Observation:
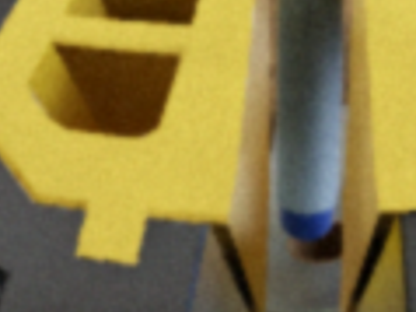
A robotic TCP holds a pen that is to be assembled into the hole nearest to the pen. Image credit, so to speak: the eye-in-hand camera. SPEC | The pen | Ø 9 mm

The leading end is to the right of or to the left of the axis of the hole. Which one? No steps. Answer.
Left

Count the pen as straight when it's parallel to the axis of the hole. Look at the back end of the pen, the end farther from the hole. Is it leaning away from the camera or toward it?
Toward it

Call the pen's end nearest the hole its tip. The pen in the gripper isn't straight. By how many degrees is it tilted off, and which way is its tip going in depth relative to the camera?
2.7°, tip away from the camera

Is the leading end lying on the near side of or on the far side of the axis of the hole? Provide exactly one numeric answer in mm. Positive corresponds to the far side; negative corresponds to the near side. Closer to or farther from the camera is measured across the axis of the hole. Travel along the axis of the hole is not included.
1.1

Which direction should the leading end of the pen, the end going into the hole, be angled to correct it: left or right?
right

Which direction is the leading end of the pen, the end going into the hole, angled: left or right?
left
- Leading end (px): [306, 229]
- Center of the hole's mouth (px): [324, 240]
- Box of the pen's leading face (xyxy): [280, 215, 330, 244]
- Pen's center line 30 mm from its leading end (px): [309, 73]
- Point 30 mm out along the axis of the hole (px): [295, 86]
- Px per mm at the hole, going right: 6.5
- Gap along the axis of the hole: 2.3 mm
